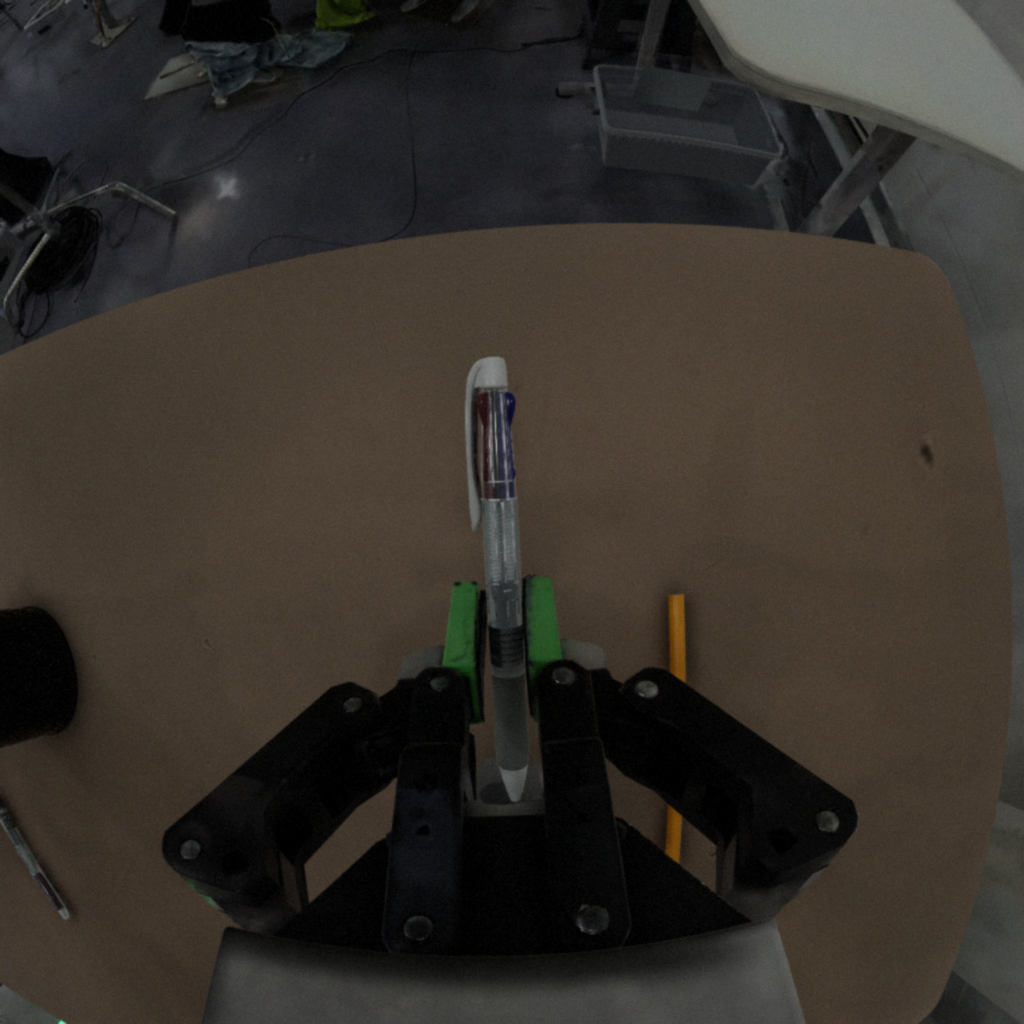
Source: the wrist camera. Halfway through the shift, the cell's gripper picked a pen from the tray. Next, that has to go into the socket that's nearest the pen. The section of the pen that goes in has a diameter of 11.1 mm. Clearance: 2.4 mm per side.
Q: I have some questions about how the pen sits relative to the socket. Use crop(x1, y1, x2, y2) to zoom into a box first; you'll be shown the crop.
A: crop(450, 690, 610, 850)
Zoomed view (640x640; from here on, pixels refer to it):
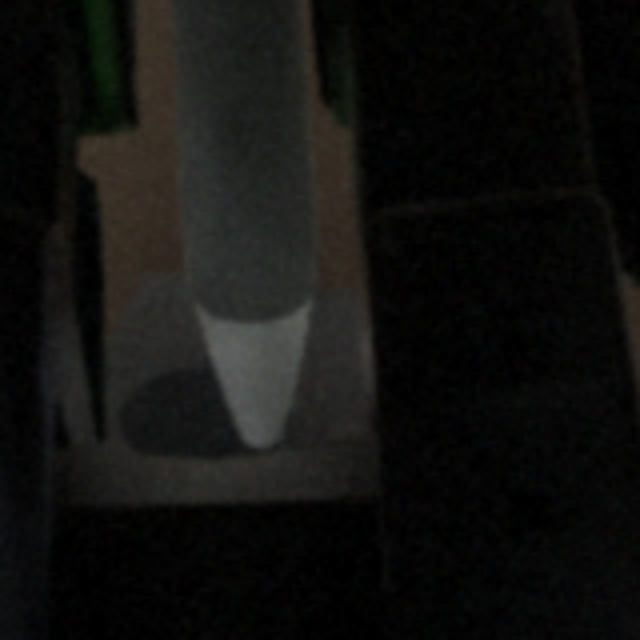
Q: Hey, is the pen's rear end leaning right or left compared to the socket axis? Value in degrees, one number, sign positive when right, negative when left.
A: 0
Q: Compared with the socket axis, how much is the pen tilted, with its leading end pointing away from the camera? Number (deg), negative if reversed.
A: 1
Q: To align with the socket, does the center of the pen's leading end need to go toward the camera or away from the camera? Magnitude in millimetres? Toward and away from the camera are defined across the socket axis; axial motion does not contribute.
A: Away, 4.4 mm
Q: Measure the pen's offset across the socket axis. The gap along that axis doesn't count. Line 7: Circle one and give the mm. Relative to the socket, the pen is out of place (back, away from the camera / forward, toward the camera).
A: Forward, toward the camera, 4.4 mm
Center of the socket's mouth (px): (207, 415)
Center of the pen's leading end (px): (261, 437)
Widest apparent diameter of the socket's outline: 182 px
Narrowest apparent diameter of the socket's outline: 102 px
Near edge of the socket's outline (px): (210, 468)
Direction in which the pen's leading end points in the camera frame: [0.05, 0.99, 0.12]
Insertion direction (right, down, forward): [0.05, 0.99, 0.10]
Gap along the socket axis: 0.4 mm
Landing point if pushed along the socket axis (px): (261, 441)
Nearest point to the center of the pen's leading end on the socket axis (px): (207, 412)
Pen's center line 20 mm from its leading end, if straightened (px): (249, 249)
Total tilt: 1°
